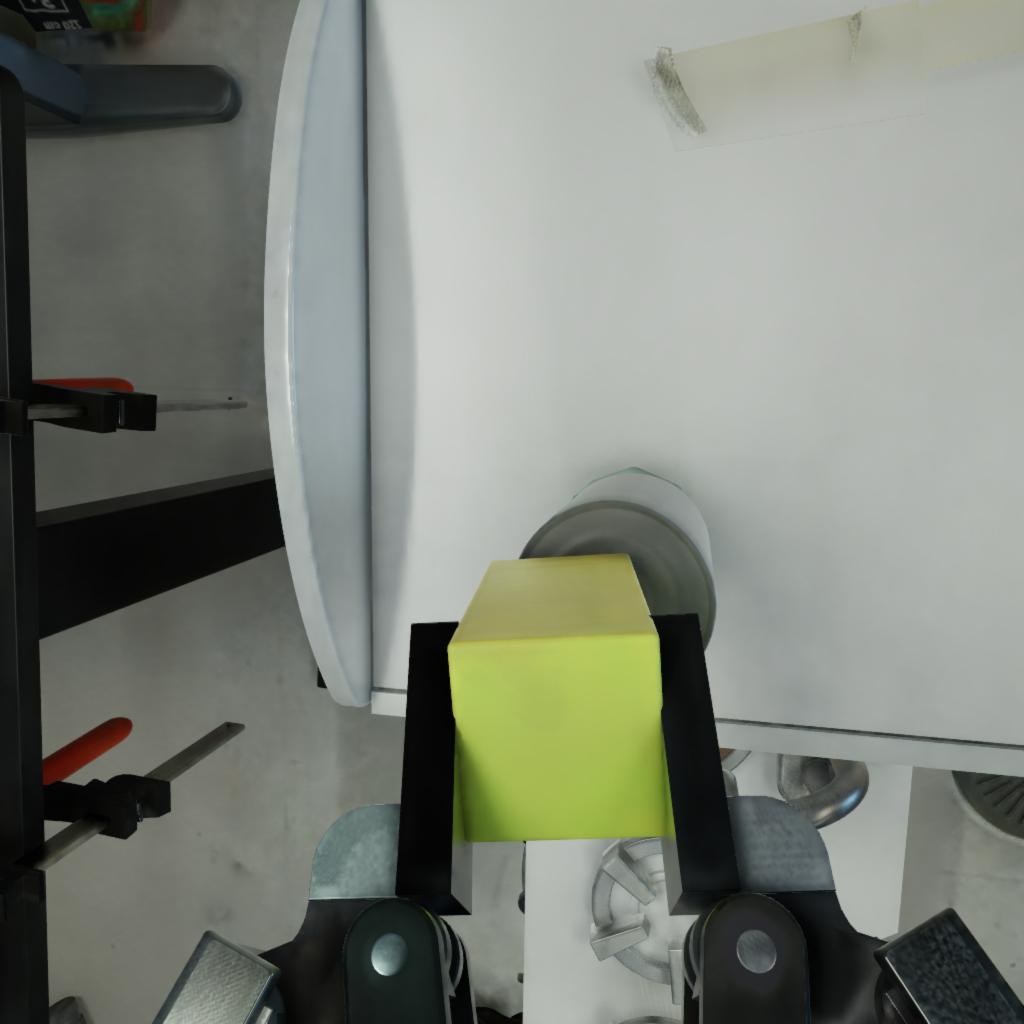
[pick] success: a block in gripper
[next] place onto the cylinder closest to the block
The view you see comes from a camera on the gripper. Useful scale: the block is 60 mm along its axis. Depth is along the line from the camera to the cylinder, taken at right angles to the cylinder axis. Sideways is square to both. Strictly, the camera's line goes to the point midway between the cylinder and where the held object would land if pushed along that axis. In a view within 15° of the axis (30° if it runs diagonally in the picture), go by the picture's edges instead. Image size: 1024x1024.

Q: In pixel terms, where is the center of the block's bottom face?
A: [563, 624]

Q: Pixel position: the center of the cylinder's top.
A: [609, 605]

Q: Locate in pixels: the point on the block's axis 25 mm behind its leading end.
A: [561, 662]

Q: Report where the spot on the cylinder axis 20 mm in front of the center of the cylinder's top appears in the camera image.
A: [598, 632]

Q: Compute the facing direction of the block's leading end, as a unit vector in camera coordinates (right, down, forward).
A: [0.07, -0.13, 0.99]

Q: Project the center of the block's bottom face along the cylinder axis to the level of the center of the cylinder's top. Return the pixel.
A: [566, 618]

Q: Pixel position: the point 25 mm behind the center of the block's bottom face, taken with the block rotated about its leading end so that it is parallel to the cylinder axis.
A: [541, 663]

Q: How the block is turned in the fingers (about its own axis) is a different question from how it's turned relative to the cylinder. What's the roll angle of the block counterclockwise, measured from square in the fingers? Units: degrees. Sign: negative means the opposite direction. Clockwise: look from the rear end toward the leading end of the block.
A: 0.4

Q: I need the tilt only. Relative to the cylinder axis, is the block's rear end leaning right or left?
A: Right

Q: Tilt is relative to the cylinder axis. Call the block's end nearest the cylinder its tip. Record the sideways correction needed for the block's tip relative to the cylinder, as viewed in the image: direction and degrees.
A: Right, 7.2°

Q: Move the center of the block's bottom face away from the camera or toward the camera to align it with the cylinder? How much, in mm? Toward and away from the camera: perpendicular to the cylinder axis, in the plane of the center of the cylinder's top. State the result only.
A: 7 mm toward

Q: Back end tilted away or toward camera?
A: toward
